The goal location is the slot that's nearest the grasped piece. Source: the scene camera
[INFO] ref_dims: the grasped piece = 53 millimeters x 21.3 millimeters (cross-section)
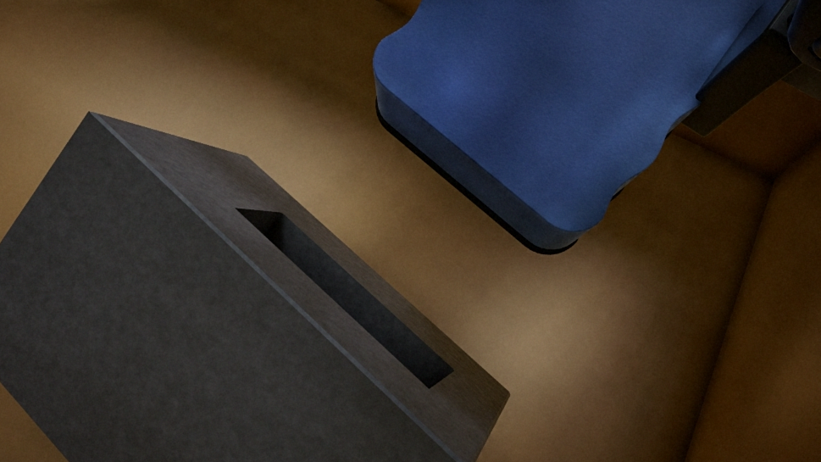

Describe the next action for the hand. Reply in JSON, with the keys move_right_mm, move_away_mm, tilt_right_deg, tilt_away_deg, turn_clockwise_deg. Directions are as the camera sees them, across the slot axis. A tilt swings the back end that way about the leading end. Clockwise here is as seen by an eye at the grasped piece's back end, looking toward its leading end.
{"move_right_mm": -2.5, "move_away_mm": 4.0, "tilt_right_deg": -3, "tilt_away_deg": -17, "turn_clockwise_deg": 5}

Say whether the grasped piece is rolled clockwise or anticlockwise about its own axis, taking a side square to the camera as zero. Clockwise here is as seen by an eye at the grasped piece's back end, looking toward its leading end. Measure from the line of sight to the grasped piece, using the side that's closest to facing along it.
clockwise
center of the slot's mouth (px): [347, 290]
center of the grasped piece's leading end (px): [458, 173]
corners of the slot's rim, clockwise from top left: [232, 205], [282, 212], [454, 370], [431, 391]
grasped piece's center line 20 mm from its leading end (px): [524, 99]
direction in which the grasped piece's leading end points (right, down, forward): [-0.66, 0.74, -0.12]
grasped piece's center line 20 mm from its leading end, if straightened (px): [525, 89]
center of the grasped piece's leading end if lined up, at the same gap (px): [448, 165]
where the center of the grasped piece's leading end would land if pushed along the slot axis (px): [353, 302]
